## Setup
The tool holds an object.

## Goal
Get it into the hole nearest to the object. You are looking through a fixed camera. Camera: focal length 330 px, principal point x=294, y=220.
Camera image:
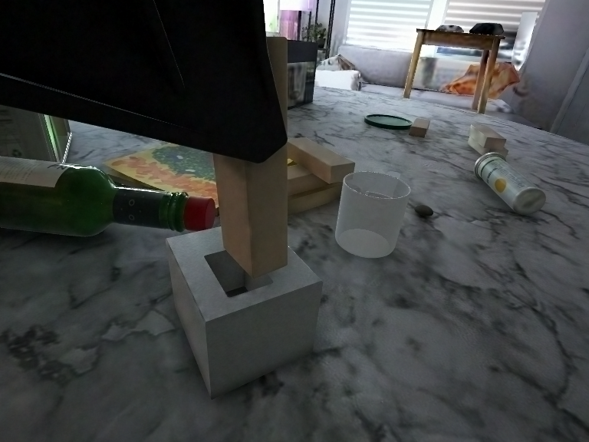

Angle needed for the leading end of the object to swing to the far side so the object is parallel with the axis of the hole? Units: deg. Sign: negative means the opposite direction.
1
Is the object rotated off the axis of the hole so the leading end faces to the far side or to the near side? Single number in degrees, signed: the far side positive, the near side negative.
-1
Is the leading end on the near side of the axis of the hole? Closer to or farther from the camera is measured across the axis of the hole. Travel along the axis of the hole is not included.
Yes
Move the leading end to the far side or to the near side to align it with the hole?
Far side
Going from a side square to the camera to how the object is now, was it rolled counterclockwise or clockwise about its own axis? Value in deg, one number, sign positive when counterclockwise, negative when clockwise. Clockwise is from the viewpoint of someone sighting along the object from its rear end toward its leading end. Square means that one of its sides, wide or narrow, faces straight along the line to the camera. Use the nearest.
28
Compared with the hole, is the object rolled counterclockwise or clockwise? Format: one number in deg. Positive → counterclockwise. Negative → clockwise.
5
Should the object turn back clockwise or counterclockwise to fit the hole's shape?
clockwise
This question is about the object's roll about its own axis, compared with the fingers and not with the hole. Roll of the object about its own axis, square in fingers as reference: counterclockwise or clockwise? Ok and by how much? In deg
Clockwise, 7°
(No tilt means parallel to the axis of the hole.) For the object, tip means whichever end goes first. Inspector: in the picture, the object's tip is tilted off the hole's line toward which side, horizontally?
Right
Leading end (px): x=254, y=256
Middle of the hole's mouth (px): x=237, y=268
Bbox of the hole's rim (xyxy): [203, 245, 274, 298]
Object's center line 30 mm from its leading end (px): x=250, y=185
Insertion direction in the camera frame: [-0.08, 0.86, 0.50]
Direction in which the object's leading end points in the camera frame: [-0.01, 0.87, 0.49]
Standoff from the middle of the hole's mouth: 1.3 cm
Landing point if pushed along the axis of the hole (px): x=253, y=281
